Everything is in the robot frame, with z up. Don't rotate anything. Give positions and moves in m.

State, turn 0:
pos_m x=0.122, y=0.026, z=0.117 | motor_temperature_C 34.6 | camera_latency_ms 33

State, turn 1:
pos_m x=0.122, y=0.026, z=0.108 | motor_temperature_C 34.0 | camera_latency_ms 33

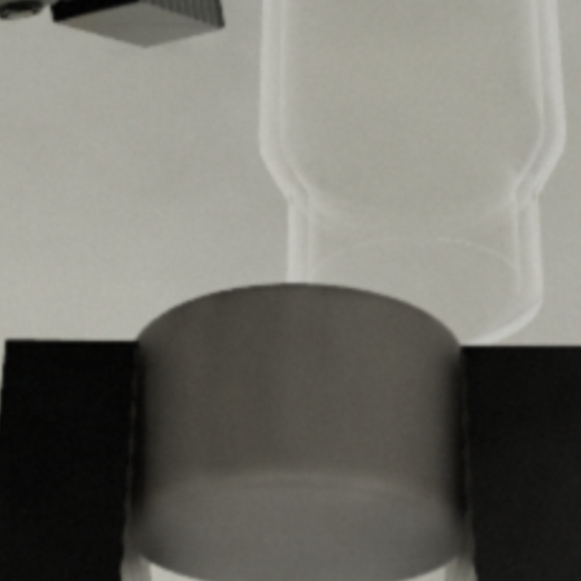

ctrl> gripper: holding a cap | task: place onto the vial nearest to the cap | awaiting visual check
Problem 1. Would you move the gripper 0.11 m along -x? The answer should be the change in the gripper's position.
x=-0.110, y=0.000, z=0.000

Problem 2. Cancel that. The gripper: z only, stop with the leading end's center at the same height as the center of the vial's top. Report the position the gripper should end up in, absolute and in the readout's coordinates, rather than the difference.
x=0.122, y=0.026, z=0.103
